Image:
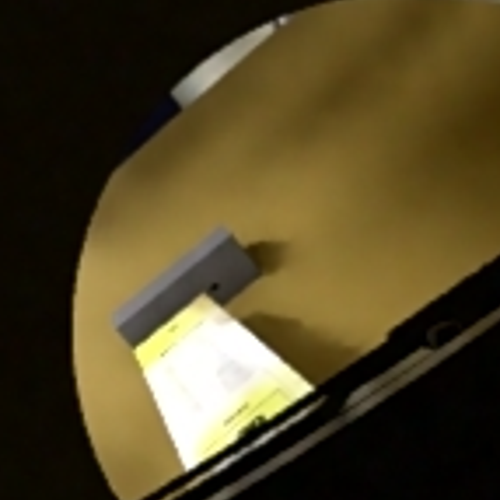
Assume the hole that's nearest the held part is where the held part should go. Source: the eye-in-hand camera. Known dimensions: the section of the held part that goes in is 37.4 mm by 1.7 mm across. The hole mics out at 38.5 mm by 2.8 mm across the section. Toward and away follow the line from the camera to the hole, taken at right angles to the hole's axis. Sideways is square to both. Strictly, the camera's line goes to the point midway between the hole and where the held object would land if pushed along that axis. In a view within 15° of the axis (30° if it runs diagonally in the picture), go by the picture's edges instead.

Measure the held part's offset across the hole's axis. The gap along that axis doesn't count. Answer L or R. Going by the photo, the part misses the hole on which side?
L
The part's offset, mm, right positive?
-7 mm
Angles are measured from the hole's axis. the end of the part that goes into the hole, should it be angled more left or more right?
right
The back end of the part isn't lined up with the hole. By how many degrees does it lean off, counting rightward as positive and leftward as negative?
+3°
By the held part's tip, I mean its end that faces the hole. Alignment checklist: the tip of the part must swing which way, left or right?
right
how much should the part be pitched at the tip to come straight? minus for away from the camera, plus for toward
+5°
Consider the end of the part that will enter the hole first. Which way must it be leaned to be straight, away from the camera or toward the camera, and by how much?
Toward the camera, 5°
